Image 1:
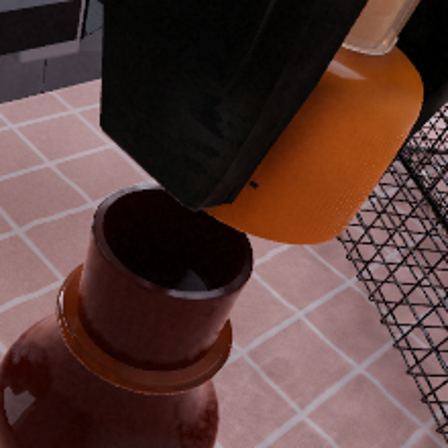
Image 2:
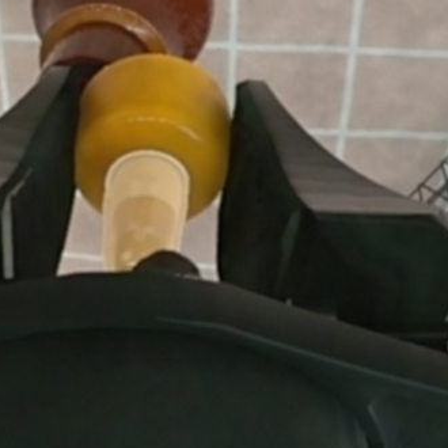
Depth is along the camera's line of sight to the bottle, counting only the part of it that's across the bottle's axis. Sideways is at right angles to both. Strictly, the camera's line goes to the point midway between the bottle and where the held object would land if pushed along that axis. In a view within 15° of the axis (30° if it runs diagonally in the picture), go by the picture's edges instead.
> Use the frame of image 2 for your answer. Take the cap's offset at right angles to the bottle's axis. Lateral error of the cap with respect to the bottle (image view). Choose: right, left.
Right
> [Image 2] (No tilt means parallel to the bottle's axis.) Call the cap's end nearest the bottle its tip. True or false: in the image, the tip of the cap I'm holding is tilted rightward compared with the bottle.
False
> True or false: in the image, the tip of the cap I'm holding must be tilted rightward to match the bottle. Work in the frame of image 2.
True
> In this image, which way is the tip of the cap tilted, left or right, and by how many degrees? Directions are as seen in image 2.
Left, 5 degrees
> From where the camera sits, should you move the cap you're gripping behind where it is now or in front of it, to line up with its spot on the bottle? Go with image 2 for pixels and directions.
Behind
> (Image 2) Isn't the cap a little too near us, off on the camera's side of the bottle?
Yes
